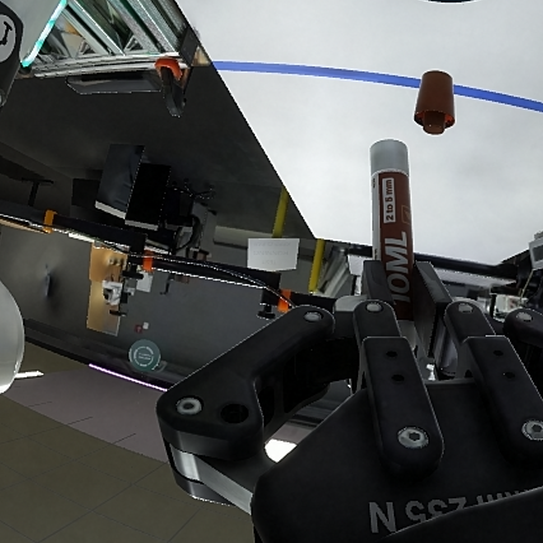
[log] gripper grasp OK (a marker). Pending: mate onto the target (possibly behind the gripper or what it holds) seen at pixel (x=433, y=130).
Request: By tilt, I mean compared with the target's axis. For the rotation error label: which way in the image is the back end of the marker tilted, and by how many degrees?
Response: Right, 9.3°
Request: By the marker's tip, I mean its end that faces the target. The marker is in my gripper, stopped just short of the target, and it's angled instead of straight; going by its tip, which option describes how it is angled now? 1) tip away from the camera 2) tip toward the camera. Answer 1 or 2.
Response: 1
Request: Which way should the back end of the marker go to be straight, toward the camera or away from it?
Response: Away from the camera, by 9.6°.
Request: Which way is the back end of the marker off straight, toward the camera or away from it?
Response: Toward the camera, by 9.6°.
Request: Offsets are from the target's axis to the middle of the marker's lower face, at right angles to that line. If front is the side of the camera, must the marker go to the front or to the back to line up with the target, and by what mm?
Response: To the front, 12 mm.
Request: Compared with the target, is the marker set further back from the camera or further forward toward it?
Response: Further back
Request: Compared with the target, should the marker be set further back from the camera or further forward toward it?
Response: Further forward
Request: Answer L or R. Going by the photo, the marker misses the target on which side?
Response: L
